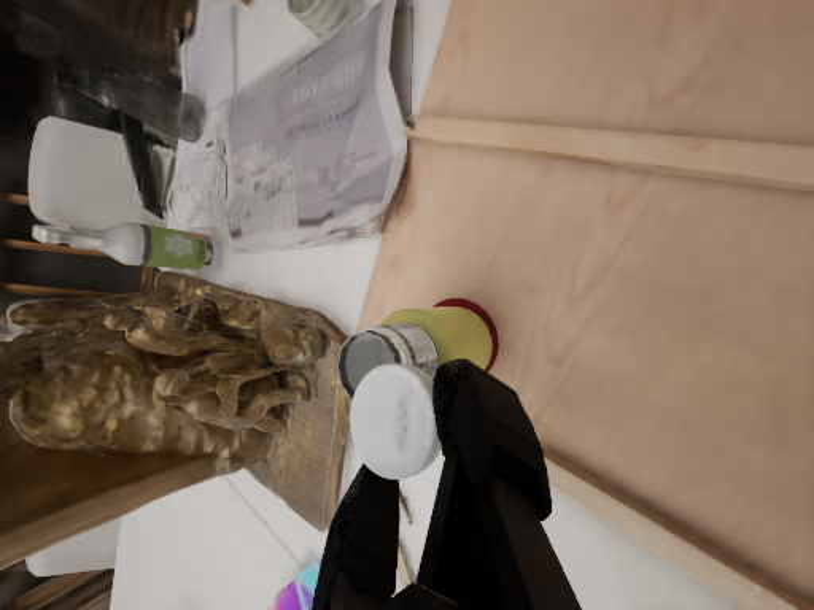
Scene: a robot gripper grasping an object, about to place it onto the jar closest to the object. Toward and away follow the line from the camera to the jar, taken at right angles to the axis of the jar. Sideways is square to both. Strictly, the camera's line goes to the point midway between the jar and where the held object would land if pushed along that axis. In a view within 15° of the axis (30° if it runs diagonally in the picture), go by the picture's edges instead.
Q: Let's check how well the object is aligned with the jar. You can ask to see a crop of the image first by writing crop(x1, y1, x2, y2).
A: crop(240, 260, 590, 610)
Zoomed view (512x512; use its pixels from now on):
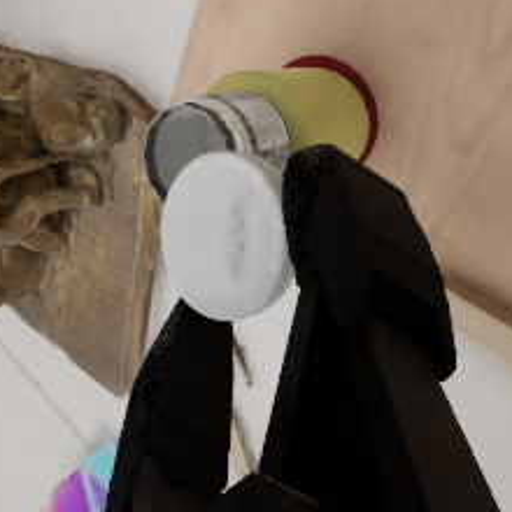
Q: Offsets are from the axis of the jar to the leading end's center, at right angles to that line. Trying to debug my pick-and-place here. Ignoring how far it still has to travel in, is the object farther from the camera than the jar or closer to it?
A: Closer
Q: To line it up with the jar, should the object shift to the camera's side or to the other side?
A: the other side
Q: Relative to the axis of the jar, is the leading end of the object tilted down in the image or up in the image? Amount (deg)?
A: down, 13°
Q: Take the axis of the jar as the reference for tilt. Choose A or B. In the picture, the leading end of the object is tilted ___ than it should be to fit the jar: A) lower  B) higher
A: A
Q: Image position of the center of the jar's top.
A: [183, 160]
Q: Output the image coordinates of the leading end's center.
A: [234, 229]
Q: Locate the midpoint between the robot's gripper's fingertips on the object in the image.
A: [255, 209]
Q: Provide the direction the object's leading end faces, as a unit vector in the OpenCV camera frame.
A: [0.59, 0.19, 0.78]
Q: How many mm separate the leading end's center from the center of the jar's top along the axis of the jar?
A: 19.0 mm
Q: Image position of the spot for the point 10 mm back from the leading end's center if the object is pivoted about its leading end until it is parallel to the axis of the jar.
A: [219, 238]
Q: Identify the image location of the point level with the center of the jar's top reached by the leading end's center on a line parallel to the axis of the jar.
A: [259, 216]
